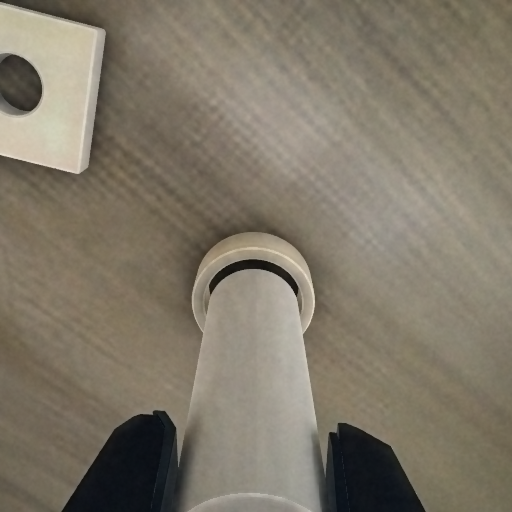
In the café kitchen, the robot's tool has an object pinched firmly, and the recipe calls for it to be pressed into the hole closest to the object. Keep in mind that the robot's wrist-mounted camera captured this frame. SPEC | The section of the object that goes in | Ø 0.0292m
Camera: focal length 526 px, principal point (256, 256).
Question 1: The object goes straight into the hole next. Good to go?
Yes. It's lined up and straight, so slide it straight in.
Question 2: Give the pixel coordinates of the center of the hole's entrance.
(253, 305)
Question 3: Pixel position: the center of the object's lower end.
(253, 309)
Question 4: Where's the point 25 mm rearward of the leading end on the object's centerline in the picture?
(252, 351)
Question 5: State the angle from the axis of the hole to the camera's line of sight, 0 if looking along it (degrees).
27.8
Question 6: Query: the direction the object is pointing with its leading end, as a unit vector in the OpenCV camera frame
[0.01, -0.38, 0.93]
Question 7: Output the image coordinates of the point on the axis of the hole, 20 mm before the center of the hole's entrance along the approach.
(251, 336)
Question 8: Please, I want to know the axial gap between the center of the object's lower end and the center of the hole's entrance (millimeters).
2.9
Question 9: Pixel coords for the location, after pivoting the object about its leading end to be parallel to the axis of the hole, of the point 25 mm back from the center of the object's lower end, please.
(251, 351)
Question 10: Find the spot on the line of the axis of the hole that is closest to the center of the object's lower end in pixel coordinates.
(252, 309)
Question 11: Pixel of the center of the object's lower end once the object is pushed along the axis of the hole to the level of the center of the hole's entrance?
(253, 305)
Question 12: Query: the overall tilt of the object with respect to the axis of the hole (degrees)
0.5
